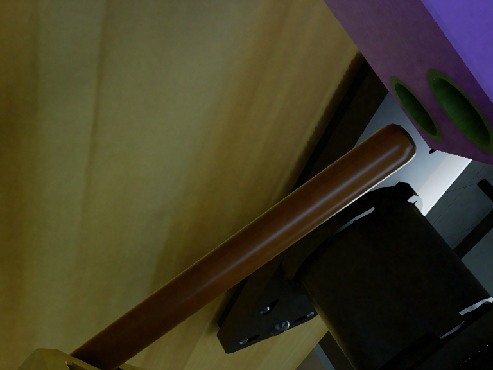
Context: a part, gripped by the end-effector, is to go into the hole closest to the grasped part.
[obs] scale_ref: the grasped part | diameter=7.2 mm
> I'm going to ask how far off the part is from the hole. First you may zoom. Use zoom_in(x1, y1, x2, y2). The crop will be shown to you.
zoom_in(223, 0, 493, 270)
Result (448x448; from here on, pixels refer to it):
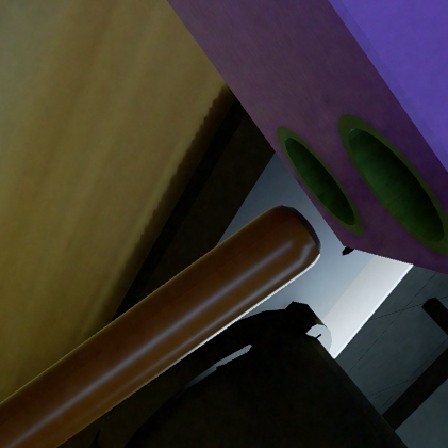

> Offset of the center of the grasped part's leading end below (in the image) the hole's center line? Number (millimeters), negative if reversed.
+2.9

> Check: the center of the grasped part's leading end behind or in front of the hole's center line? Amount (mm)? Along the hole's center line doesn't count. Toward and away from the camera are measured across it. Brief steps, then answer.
Leading end at [308, 224], hole at [319, 181]
Gap along the axis ≈ 4.6 mm
Pushed straight in, it lands at [347, 196]
Its miss has a component of 12.8 px toward the viewer
Scale that way ≈ 2.19 px/mm
Offset = 12.8 / 2.19 = 5.8 mm
Final answer: 5.8 mm in front

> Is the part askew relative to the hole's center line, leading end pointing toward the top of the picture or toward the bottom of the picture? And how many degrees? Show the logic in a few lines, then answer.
Leading end at [308, 224]
30 mm back along its center line: [67, 397]
If it were straight, that would be at [69, 401]
The difference has a component of 4.8 px toward the top of the picture
At about 9.72 px/mm, that's 4.8 / 9.72 = 0.5 mm
Its rear end leans asin(0.5 / 30) = 1° that way, so its leading end points toward the bottom of the picture
Final answer: 1 degree down

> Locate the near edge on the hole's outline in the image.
[329, 173]

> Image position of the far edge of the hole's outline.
[310, 189]

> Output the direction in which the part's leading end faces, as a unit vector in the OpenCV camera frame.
[0.80, -0.59, -0.11]
